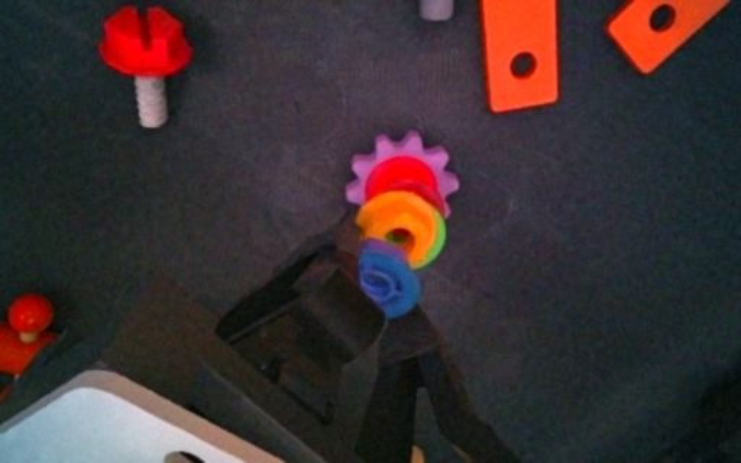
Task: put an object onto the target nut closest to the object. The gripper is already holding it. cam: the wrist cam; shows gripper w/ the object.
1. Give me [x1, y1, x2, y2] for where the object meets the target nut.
[270, 160, 440, 330]
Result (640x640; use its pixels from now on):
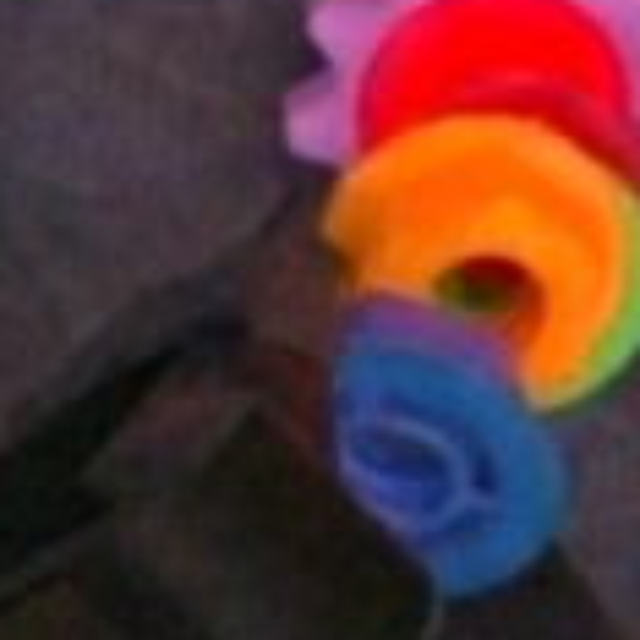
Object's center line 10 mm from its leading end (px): (389, 460)
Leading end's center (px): (407, 391)
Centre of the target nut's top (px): (485, 312)
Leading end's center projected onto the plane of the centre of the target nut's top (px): (400, 345)

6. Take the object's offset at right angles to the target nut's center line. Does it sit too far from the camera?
Yes.

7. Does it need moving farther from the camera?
No.

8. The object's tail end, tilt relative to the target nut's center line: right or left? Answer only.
Left

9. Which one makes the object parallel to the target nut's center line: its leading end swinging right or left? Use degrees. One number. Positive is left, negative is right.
15.8

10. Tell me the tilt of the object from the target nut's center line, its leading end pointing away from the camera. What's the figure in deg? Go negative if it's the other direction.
-9.0

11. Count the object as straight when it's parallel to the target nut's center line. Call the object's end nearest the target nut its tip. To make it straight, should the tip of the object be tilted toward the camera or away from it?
The tip should be tilted 9.0° away from the camera.

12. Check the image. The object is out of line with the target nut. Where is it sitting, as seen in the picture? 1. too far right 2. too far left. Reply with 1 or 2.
2

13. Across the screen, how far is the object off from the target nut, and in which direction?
9 mm to the left
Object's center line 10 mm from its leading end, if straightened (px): (415, 445)
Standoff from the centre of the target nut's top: 9 mm
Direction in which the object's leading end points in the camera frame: [0.18, -0.62, 0.76]
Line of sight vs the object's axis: 43.4 degrees
